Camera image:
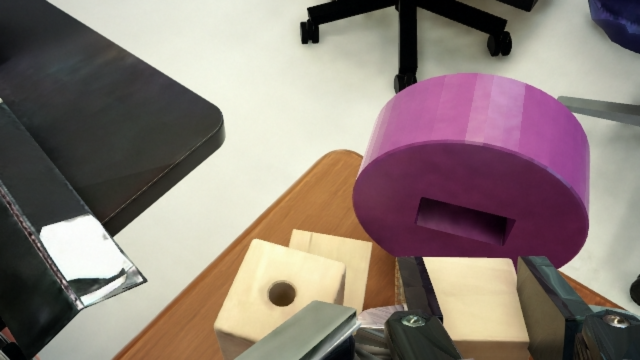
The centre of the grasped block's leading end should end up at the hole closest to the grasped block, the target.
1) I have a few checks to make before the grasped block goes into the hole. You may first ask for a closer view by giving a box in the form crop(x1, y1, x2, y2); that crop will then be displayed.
crop(300, 20, 640, 360)
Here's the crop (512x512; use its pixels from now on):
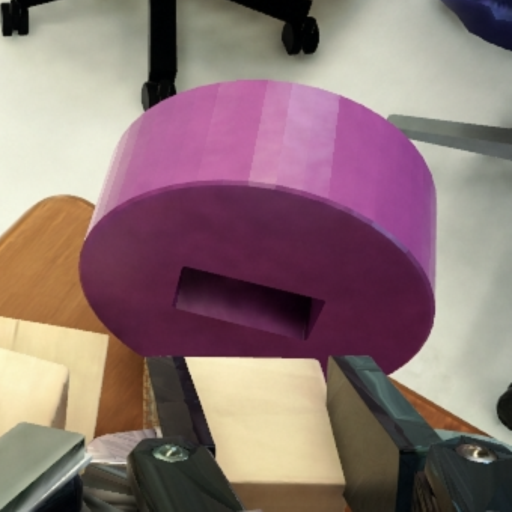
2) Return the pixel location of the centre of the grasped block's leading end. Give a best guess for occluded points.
(237, 379)
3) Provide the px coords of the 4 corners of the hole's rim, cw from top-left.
(182, 265), (326, 300), (306, 341), (171, 307)
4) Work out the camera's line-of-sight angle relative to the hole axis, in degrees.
53°
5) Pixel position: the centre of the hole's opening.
(245, 304)
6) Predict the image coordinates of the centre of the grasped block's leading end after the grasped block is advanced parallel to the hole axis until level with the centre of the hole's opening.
(254, 283)
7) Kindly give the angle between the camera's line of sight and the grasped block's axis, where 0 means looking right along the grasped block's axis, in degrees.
51°
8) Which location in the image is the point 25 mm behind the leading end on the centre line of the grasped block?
(257, 487)
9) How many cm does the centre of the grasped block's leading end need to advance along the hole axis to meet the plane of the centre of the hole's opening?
2.50 cm
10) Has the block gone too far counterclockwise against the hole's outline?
Yes
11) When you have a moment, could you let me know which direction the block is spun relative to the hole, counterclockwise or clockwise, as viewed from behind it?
Counterclockwise
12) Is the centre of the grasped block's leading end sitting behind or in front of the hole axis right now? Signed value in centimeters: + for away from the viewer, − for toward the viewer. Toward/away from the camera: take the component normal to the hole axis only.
-0.80
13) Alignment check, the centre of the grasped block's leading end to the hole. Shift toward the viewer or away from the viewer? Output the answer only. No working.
away
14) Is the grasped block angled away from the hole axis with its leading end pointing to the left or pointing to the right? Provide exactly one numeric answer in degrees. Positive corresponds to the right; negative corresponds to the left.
-15
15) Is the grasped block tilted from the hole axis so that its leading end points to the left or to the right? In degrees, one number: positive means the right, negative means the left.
-15
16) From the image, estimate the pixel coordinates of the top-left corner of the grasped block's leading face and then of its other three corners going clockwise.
(166, 354), (319, 356), (305, 403), (160, 401)
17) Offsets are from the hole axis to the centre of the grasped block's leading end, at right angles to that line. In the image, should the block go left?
Yes
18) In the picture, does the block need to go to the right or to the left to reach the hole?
It needs to go to the left.
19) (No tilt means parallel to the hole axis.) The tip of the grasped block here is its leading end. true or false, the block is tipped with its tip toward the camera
false
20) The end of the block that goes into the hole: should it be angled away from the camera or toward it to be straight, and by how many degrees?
Toward the camera, 9°
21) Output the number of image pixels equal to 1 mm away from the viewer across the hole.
2.6
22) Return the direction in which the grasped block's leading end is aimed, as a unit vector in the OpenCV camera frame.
[0.03, -0.66, 0.75]
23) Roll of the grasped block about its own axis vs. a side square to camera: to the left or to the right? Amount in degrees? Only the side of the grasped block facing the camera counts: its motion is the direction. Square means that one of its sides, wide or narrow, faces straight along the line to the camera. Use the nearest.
right, 14°
